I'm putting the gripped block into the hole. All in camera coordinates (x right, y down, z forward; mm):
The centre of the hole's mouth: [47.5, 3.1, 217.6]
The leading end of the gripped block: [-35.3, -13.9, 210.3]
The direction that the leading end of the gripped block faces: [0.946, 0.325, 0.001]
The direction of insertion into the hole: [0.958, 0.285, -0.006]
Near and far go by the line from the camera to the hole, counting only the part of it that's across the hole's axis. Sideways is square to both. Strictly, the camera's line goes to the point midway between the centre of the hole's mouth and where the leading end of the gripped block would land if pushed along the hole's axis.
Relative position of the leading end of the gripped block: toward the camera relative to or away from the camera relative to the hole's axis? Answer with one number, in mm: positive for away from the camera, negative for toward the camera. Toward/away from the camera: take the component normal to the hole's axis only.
-8.0

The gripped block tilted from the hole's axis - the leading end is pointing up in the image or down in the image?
down

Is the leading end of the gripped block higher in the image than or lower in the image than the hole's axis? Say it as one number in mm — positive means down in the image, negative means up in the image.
7.1
